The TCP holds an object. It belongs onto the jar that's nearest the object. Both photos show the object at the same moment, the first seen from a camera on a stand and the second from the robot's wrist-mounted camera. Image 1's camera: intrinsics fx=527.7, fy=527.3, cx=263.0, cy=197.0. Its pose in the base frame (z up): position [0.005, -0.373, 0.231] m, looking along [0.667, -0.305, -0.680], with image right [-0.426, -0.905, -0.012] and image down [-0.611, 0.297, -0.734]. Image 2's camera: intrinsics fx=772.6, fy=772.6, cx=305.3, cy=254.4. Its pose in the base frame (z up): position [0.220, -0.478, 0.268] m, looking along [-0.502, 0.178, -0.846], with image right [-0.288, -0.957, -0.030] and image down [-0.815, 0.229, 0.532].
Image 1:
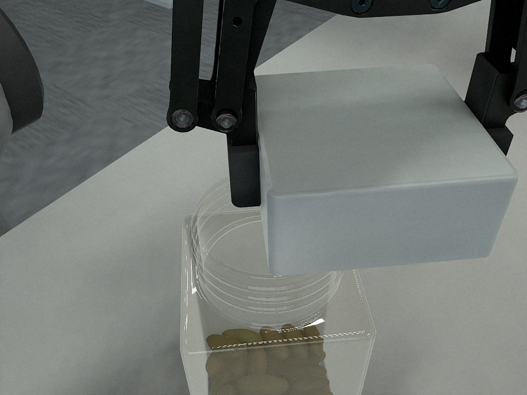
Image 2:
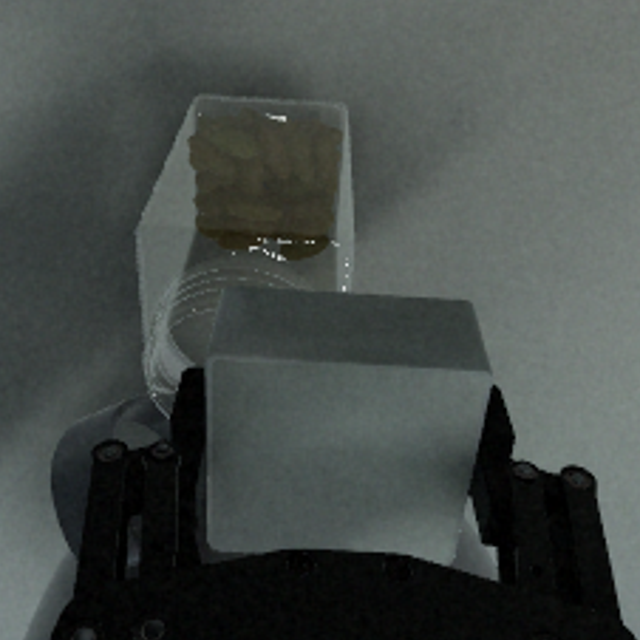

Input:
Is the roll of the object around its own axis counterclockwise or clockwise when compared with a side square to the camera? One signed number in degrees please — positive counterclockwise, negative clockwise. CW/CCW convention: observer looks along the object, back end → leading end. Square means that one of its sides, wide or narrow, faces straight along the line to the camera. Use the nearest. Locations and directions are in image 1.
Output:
17

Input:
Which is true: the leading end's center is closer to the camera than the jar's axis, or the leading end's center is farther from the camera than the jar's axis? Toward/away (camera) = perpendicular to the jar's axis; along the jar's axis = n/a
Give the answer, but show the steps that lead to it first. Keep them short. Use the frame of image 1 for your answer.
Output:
Image 1: leading end at (356, 194), jar at (269, 216)
Image 2: leading end at (339, 391), jar at (234, 378)
Let g be the gap along the axis, d the offset away from image 1's camera, and s the offset to the right in image 1
s ≈ 24.9 mm
In image 1 it looks 6.2 mm out along the axis: 0.71 g + 0.7 d - 0.08 s = 6.2
In image 2 it looks -0.7 mm out along the axis: 0.67 g - 0.74 d + 0.07 s = -0.7
Solving: g = 4.4 mm, d = 7.3 mm
So: Farther

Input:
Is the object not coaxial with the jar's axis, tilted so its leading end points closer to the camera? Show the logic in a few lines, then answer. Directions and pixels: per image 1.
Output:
If it were straight, the object would be seen about 48° from end-on
It's seen about 51° from end-on
Its back end leans 51 - 48 = 3° farther from the camera, so its leading end points closer to the camera
So: Yes

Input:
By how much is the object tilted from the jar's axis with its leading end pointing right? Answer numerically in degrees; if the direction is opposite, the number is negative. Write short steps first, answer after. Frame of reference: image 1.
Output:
Leading end at (356, 194)
20 mm back along its center line: (363, 137)
If it were straight, that would be at (365, 139)
The difference has a component of 1.2 px left
At about 3.81 px/mm, that's 1.2 / 3.81 = 0.3 mm
Its back end leans asin(0.3 / 20) = 1° that way, so its leading end points right
So: 1

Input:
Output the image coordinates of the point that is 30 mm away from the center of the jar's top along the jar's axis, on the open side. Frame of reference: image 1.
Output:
(268, 132)

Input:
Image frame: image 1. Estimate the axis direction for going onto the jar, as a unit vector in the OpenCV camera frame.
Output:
[0.01, 0.73, 0.68]

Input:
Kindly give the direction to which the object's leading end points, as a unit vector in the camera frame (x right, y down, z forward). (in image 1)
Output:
[0.02, 0.76, 0.65]

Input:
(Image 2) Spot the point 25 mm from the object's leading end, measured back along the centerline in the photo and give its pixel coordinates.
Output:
(339, 466)

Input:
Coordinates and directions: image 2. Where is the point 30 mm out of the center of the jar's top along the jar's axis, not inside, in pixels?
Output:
(219, 471)

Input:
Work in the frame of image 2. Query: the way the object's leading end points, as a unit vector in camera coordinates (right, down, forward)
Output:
[0.03, -0.49, 0.87]

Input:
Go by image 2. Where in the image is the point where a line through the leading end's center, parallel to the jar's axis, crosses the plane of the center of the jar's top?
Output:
(339, 379)

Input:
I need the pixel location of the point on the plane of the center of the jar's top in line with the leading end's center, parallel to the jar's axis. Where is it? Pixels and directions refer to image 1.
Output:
(355, 205)

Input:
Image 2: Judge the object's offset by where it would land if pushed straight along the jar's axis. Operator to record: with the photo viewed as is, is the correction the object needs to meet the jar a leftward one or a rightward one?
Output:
Leftward

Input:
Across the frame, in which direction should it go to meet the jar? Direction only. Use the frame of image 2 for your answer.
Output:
left

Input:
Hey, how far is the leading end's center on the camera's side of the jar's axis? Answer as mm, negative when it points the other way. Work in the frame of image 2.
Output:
2.3

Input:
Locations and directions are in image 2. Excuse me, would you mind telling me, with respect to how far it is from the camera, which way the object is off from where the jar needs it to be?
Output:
Too near the camera
